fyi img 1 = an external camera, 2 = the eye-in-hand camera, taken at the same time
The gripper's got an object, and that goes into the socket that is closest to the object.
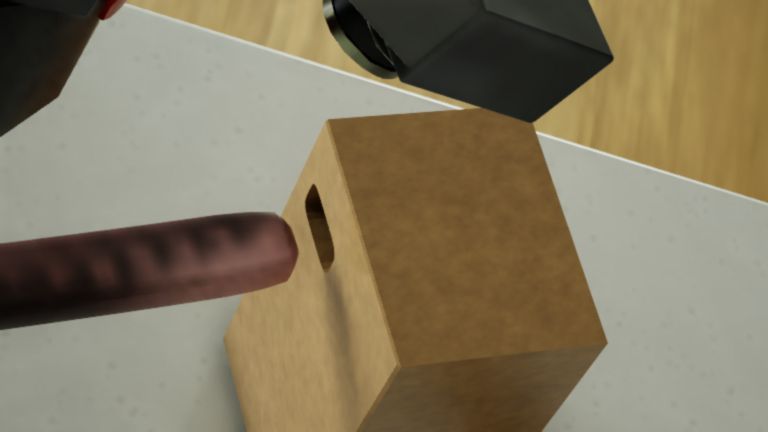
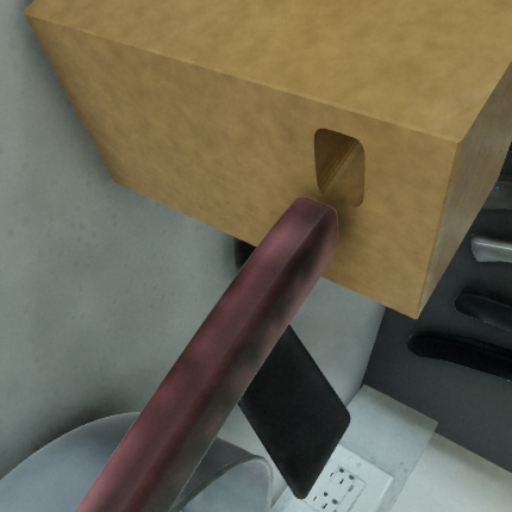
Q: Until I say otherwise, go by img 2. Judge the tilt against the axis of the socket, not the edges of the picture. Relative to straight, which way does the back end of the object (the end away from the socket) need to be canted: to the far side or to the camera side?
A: Camera side
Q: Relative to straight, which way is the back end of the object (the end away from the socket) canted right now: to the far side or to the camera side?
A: Far side
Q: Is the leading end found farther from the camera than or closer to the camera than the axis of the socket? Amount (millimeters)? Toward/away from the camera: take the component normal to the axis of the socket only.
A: farther, 3.2 mm
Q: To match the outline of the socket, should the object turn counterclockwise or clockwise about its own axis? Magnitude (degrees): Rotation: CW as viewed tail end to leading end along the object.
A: 0°
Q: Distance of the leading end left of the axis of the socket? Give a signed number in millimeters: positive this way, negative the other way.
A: -2.6
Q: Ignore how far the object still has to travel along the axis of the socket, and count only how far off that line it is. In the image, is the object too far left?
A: No
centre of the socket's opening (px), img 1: (319, 228)
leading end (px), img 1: (292, 243)
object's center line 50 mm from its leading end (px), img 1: (85, 280)
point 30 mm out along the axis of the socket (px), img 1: (197, 239)
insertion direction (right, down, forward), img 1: [0.93, -0.08, 0.37]
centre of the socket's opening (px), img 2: (339, 169)
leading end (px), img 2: (324, 213)
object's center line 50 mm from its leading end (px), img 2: (180, 421)
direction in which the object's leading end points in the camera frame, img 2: [0.58, -0.79, 0.22]
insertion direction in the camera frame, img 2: [0.57, -0.77, 0.30]
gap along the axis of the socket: 8.2 mm
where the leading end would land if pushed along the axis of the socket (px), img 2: (344, 184)
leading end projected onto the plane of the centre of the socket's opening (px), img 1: (325, 240)
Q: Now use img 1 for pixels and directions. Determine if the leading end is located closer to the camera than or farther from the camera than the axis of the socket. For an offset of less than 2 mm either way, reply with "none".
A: closer
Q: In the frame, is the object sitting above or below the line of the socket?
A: Below
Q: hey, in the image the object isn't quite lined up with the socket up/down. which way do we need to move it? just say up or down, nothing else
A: up
